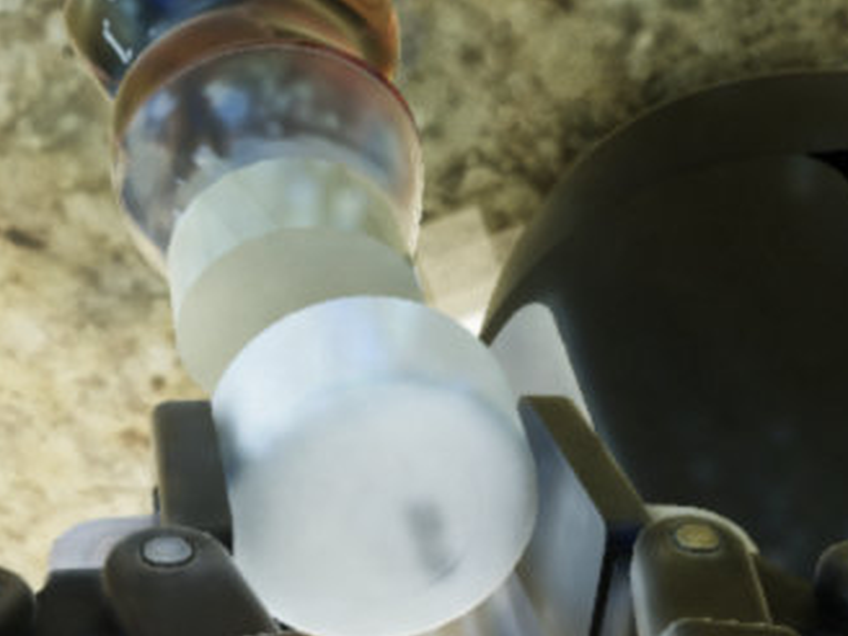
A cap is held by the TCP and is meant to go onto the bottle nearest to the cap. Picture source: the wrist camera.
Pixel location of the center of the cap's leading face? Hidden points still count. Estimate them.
(360, 437)
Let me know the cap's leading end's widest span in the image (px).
311
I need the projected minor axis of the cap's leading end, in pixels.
266
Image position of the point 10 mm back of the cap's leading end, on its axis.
(370, 478)
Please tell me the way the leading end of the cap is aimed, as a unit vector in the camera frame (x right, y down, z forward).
[0.01, -0.55, 0.83]
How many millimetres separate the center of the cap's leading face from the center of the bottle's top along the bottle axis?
19.9 mm
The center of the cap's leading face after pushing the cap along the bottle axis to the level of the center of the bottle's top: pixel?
(337, 337)
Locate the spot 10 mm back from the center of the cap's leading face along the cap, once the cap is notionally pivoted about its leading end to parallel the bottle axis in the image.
(373, 494)
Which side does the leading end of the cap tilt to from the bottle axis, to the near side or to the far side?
far side
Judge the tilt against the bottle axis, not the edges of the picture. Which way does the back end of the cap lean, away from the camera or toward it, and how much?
Toward the camera, 15 degrees.
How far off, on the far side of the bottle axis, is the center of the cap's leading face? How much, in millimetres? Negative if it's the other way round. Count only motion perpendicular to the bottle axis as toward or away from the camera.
3.3
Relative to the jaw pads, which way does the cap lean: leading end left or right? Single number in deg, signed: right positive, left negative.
1
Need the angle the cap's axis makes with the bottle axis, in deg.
15
